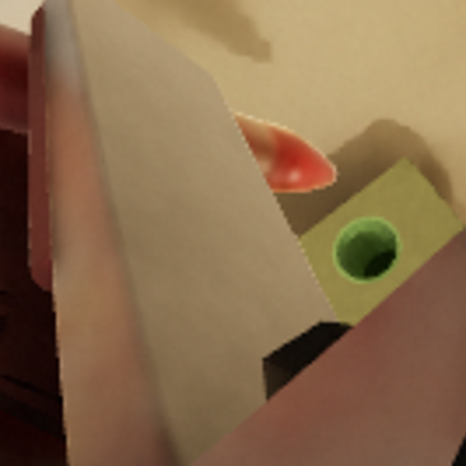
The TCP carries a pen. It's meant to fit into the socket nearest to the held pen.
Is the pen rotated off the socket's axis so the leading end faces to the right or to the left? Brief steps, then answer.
Leading end at (325, 174)
50 mm back along its center line: (167, 128)
If it were straight, that would be at (208, 23)
The difference has a component of 41.4 px to the left
At about 6.97 px/mm, that's 41.4 / 6.97 = 5.9 mm
Its back end leans asin(5.9 / 50) = 7° that way, so its leading end points to the right
=> Right
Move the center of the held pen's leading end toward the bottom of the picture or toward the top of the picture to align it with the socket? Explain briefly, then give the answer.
Leading end at (325, 174), socket at (366, 249)
Gap along the axis ≈ 32.0 mm
Pushed straight in, it lands at (373, 234)
Its miss has a component of 13.9 px toward the top of the picture
Scale that way ≈ 4.44 px/mm
Offset = 13.9 / 4.44 = 3.1 mm
=> Down
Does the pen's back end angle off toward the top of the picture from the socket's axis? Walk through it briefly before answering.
Leading end at (325, 174)
50 mm back along its center line: (167, 128)
If it were straight, that would be at (208, 23)
The difference has a component of 88.8 px toward the bottom of the picture
At about 6.55 px/mm, that's 88.8 / 6.55 = 13.6 mm
Its back end leans asin(13.6 / 50) = 16° that way, so its leading end points toward the top of the picture
=> No
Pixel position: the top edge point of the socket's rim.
(365, 220)
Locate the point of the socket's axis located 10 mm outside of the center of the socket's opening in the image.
(353, 233)
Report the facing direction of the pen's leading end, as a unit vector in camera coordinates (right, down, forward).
[0.43, 0.19, 0.89]
